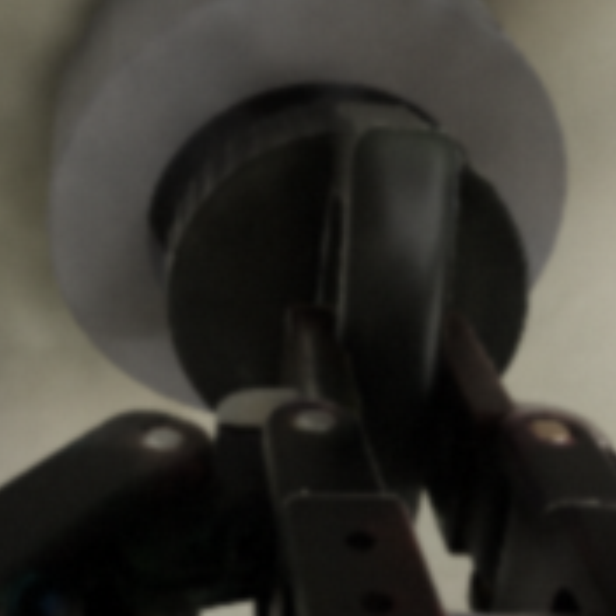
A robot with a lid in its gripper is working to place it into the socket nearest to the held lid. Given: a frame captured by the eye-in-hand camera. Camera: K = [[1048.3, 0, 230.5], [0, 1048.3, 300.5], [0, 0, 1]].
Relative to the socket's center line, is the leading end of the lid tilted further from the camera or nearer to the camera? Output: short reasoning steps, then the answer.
If it were straight, the lid would be seen about 37° from end-on
It's seen about 23° from end-on
Its back end leans 37 - 23 = 14° nearer to the camera, so its leading end points further from the camera
So: further

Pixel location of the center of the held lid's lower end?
(335, 265)

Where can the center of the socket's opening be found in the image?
(310, 233)

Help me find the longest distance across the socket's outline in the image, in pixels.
330

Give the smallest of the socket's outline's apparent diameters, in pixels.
270

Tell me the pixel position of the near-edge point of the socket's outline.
(268, 90)

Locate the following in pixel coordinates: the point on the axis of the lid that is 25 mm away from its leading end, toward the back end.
(350, 316)

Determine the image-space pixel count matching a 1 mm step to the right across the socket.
4.7

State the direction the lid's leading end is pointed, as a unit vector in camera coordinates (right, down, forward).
[-0.02, -0.40, 0.91]

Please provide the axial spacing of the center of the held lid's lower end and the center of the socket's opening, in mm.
13.0

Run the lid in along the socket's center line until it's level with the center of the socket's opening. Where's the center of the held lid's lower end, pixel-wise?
(325, 230)

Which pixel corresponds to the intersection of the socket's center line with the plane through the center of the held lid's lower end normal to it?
(320, 268)
